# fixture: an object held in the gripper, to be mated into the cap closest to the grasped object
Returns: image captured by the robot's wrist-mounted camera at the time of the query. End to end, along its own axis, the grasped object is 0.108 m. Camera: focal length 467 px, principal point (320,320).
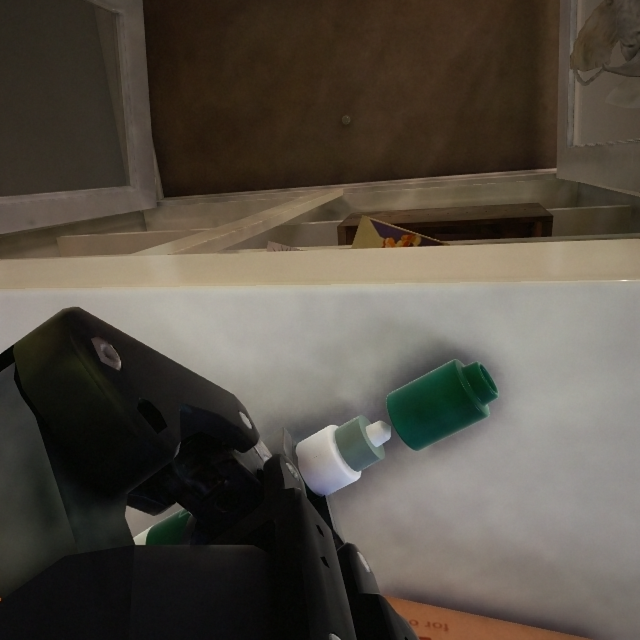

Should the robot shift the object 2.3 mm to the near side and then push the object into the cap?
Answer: Not yet. That move goes the wrong way. Swing the object's back end 7° to the far side, pivoting on its leading end. Move the object 2.3 mm to the far side. Then slide it straight in.

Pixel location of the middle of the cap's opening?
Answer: (403,422)

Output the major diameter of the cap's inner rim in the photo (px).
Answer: 59 px

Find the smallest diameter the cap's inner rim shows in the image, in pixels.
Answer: 20 px

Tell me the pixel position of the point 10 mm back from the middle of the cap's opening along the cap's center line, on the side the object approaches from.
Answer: (376,435)

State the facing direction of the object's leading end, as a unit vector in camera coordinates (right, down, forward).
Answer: [0.81, -0.52, -0.26]

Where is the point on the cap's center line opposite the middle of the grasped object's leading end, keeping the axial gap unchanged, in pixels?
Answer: (394,426)

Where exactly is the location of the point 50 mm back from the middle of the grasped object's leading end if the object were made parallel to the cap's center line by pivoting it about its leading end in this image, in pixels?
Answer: (268,489)

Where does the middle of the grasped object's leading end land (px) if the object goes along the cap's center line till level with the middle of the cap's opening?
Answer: (400,421)
